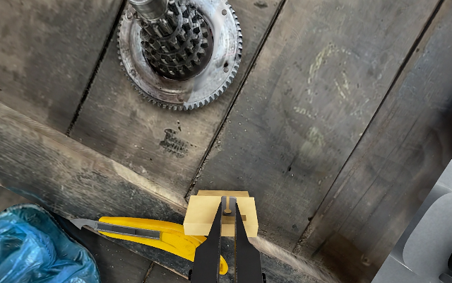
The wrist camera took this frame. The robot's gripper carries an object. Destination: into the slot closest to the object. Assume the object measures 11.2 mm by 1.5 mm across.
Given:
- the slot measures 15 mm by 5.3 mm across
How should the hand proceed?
Turn the object 4 degrees counterclockwise, as seen from its back end. Move the object 5.6 mm right. Then push it straight in.
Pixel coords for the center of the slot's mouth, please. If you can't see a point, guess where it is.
[236, 217]
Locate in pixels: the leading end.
[228, 215]
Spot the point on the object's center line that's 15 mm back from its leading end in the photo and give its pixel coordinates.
[228, 201]
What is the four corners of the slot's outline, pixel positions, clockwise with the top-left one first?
[226, 214], [245, 214], [246, 221], [225, 220]
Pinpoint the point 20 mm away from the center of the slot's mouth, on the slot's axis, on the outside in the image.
[237, 198]
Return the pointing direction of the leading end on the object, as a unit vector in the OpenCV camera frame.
[0.00, 0.88, 0.48]
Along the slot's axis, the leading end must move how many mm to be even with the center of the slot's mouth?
1.2 mm
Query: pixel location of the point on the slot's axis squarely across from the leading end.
[236, 216]
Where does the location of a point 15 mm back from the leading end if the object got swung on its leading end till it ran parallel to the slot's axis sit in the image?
[229, 200]
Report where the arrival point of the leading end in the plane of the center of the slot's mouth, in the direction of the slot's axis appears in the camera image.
[228, 216]
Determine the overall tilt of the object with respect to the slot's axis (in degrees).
1 degree
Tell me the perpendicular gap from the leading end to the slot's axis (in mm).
5.7 mm
